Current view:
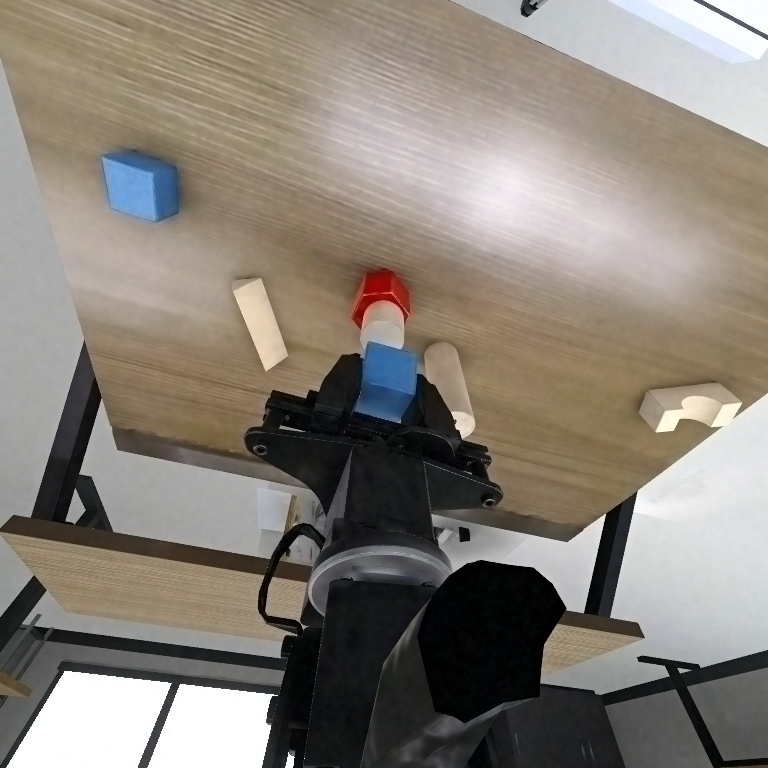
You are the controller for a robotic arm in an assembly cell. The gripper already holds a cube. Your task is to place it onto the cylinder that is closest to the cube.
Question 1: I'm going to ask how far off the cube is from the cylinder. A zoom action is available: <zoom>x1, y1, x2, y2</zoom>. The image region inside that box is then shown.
<zoom>300, 270, 480, 450</zoom>
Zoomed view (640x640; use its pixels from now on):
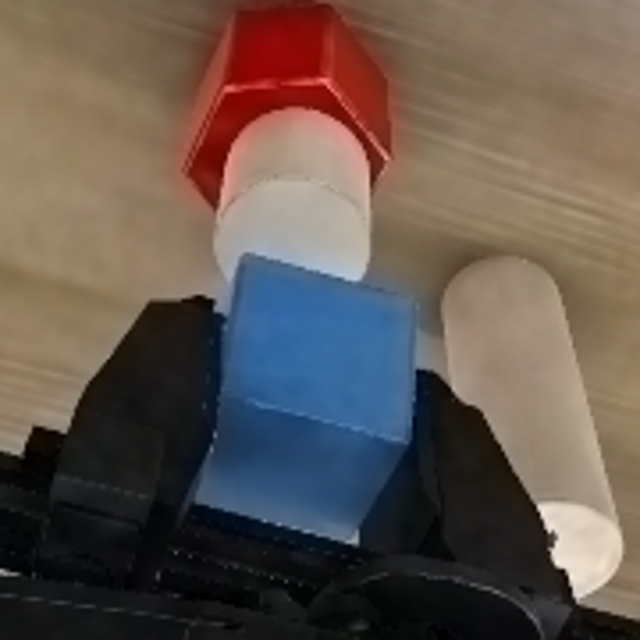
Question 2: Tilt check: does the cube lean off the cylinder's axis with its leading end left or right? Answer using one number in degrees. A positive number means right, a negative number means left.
3
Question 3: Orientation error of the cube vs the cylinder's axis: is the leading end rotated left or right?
Right
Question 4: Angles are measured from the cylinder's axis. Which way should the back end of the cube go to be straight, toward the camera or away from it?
Toward the camera, by 13°.
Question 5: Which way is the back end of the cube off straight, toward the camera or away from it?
Away from the camera, by 13°.
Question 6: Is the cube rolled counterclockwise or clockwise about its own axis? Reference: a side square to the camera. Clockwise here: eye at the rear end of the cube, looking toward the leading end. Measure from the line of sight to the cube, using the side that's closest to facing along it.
Clockwise
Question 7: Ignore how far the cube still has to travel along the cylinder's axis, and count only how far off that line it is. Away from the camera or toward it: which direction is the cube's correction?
Away from the camera.
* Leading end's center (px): [307, 329]
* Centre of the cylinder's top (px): [291, 248]
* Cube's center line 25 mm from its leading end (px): [289, 454]
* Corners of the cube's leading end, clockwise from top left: [241, 246], [421, 298], [365, 402], [202, 358]
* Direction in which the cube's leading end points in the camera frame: [0.11, -0.78, 0.62]
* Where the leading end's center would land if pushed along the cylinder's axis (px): [313, 226]
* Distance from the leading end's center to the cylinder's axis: 6 mm
